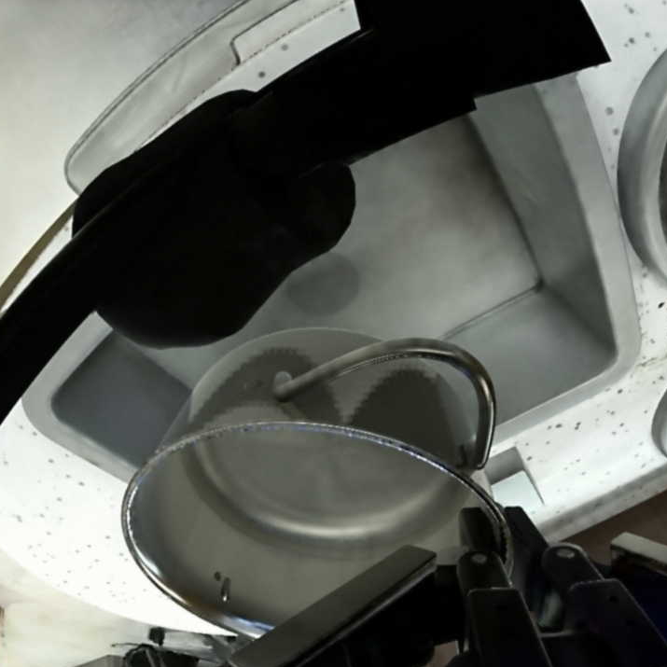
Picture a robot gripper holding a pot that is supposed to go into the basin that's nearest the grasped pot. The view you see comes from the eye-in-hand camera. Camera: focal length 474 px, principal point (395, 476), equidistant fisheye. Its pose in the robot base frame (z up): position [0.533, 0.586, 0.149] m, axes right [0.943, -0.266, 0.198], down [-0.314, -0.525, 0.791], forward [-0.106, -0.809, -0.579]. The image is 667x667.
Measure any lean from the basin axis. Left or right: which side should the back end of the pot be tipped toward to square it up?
Right
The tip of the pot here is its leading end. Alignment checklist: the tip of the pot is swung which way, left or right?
right
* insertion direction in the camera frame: [-0.20, -0.79, 0.58]
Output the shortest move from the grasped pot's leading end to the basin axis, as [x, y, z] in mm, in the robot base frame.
[15.9, 14.7, 0.0]
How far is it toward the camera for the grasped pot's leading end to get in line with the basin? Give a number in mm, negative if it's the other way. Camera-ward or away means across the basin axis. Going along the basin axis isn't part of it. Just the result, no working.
18.2
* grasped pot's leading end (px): (329, 445)
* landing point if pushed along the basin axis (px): (323, 408)
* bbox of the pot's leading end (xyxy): [207, 334, 455, 523]
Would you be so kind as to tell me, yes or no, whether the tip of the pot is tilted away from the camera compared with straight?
Yes
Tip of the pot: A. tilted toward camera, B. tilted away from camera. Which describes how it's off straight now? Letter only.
B
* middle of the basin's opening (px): (346, 373)
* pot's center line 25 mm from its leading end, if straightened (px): (336, 495)
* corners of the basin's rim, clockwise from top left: (38, 411), (522, 52), (620, 364), (269, 542)
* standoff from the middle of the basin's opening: 21.7 mm
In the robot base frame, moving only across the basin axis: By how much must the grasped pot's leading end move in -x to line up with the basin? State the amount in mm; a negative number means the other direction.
-15.9
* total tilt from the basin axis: 13°
